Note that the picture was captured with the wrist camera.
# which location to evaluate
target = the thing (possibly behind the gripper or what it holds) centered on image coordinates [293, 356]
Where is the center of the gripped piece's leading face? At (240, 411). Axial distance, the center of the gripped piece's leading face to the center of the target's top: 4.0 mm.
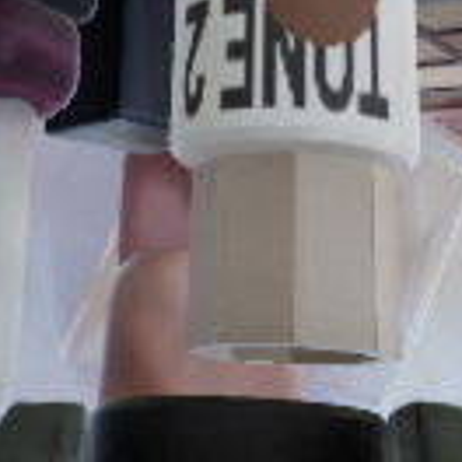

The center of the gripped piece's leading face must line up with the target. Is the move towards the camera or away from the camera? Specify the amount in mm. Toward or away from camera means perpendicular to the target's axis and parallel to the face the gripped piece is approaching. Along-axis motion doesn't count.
Unclear from this view: probably between 4 mm away and 15 mm away. I'd look again from closer, or from another side.
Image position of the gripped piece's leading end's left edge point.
(90, 405)
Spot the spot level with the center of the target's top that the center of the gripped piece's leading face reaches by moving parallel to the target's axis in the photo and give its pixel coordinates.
(242, 342)
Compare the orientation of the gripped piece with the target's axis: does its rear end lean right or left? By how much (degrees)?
1° right
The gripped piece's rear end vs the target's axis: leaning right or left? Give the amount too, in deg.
1° right
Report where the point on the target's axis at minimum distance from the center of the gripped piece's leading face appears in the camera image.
(293, 421)
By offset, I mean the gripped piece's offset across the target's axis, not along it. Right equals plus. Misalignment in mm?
-4 mm
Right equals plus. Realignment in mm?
4 mm
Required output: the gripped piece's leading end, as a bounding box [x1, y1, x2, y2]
[91, 393, 392, 427]
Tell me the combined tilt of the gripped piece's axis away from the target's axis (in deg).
2
